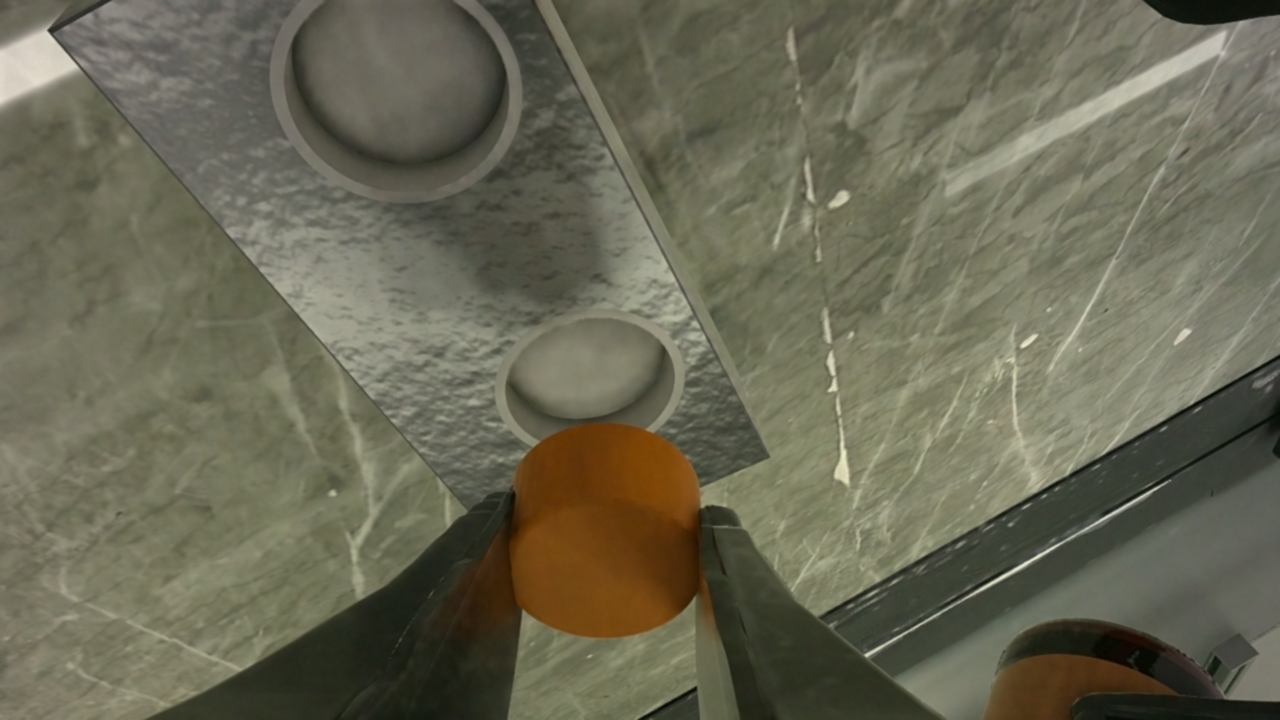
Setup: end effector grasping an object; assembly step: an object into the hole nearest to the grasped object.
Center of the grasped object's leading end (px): (605, 497)
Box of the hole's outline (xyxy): [505, 317, 674, 450]
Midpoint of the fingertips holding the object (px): (601, 481)
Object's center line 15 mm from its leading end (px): (603, 572)
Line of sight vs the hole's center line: 40°
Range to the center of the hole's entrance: 17.7 cm
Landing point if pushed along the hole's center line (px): (578, 355)
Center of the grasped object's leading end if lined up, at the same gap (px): (619, 531)
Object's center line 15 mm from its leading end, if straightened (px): (620, 576)
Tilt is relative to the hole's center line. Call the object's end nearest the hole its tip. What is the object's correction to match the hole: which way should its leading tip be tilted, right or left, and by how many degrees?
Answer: Left, 8 degrees
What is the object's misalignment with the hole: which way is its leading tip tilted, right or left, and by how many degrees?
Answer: Right, 8 degrees
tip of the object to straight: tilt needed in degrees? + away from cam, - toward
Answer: -5°
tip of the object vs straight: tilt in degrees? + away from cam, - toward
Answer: +5°
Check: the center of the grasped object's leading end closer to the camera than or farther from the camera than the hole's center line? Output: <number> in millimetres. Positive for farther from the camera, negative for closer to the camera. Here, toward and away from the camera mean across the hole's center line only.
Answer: -7.8
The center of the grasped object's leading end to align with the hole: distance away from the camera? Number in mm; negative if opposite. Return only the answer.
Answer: 7.8
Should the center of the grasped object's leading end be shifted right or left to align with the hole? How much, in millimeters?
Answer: Right, 1.1 mm
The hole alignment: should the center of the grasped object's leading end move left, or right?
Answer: Right
